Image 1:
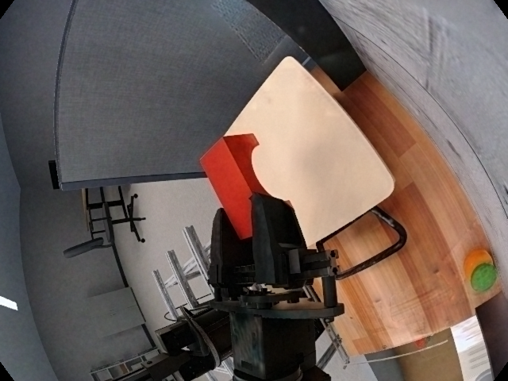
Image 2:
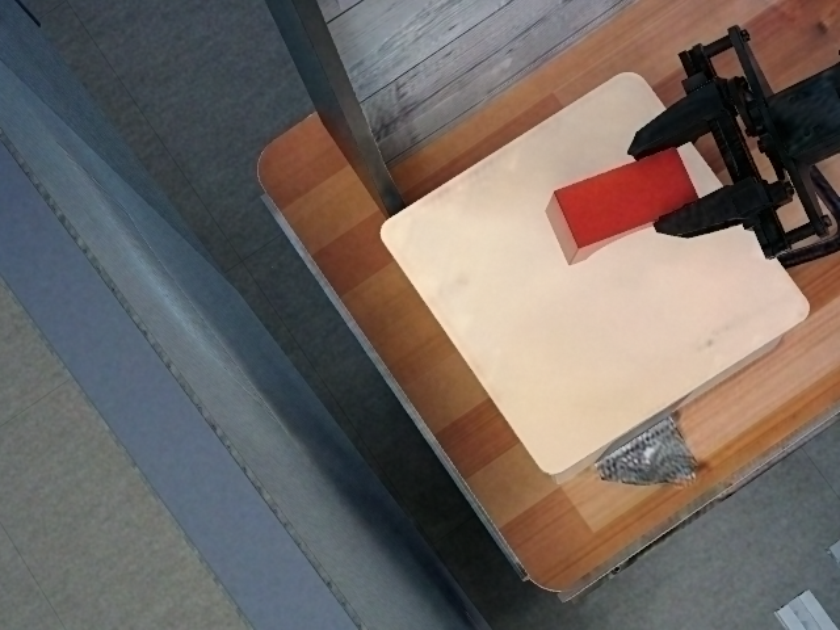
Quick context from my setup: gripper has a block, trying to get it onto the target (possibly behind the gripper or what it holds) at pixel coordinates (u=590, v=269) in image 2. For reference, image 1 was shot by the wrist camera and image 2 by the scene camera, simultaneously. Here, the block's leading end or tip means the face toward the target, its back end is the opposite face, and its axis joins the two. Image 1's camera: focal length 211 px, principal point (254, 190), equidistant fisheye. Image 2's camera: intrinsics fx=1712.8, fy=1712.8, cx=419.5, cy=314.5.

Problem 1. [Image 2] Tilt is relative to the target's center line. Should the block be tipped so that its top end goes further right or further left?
left
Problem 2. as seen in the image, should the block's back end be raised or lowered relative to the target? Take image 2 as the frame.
it should be lowered.
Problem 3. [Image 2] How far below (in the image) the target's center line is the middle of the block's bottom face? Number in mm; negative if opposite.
-14.9
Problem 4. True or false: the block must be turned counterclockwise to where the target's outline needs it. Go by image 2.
True
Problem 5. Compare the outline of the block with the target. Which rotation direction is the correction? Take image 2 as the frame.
Counterclockwise
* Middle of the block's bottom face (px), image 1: (260, 180)
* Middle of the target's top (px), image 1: (278, 164)
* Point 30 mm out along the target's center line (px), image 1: (257, 165)
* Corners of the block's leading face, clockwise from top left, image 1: (229, 153), (253, 132), (296, 211), (266, 223)
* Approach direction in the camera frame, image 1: [0.67, -0.10, 0.74]
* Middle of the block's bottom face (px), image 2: (615, 216)
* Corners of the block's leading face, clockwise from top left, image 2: (543, 210), (662, 167), (687, 222), (568, 266)
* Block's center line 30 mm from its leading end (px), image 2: (628, 196)
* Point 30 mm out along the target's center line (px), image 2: (590, 255)
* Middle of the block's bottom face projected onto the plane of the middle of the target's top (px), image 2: (614, 238)
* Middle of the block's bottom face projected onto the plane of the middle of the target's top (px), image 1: (293, 177)
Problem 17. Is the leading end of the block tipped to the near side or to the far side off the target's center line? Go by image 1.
Far side
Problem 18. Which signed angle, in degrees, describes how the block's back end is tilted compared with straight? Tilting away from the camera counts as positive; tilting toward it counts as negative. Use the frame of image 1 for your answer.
-4°
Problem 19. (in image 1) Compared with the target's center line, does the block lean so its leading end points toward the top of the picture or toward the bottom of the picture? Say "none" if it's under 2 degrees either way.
Up
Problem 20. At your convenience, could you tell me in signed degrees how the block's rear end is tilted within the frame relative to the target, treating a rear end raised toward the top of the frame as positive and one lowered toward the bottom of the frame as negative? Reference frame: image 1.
-10°
